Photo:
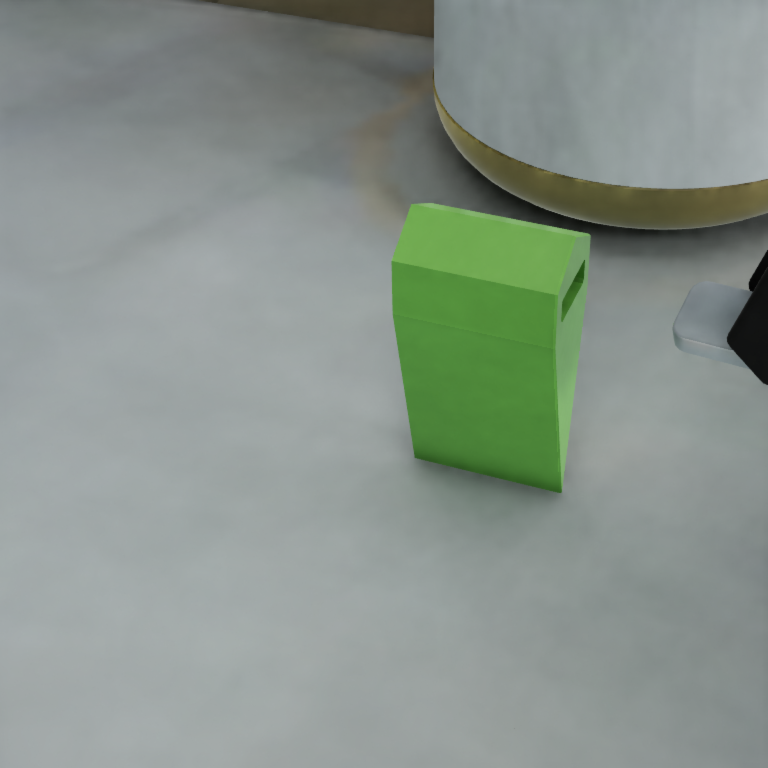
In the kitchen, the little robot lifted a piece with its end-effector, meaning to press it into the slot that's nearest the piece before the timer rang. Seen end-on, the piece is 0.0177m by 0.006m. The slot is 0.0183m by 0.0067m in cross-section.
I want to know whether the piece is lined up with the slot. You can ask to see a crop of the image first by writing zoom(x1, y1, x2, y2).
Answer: zoom(518, 140, 768, 390)
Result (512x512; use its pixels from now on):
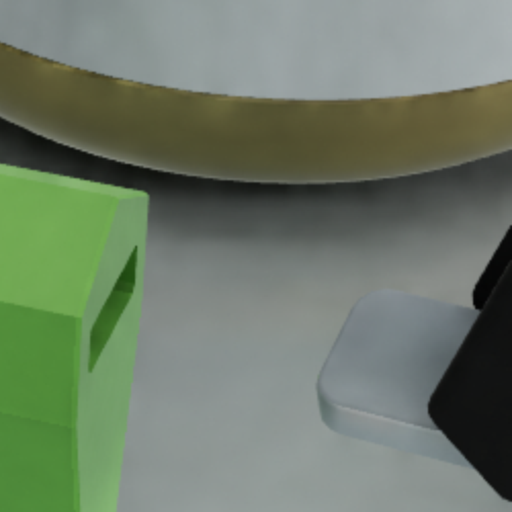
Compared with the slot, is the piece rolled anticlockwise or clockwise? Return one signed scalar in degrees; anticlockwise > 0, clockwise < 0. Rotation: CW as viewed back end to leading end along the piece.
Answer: 17
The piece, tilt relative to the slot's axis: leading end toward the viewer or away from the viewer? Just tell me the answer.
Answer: Away
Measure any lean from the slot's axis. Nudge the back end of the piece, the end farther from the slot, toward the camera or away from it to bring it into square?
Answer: Away from it
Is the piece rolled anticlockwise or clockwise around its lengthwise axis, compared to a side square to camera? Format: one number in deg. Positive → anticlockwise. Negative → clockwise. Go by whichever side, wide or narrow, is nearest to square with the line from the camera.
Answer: -36
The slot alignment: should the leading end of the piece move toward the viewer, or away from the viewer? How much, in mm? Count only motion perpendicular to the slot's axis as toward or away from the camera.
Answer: Away, 0.2 mm
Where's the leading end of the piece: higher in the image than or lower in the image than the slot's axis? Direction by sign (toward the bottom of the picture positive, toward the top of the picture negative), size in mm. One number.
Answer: -0.1
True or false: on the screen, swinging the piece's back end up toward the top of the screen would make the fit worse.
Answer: False
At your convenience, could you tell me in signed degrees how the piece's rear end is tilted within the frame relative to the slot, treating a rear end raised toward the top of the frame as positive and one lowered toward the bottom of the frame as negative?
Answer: -2°
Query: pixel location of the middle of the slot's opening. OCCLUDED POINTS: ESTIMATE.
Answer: [113, 309]
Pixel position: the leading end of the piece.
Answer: [336, 354]
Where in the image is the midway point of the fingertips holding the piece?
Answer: [489, 396]
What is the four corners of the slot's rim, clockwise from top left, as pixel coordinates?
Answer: [137, 242], [134, 289], [88, 377], [90, 329]
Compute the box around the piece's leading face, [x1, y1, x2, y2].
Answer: [308, 289, 362, 419]
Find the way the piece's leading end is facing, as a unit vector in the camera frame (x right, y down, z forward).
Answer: [-0.87, -0.25, 0.42]
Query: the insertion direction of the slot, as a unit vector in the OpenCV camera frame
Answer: [-0.93, -0.21, 0.30]
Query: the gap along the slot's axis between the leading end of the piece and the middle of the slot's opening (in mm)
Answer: 25.9 mm
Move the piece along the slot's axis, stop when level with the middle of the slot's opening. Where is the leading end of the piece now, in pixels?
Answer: [113, 308]
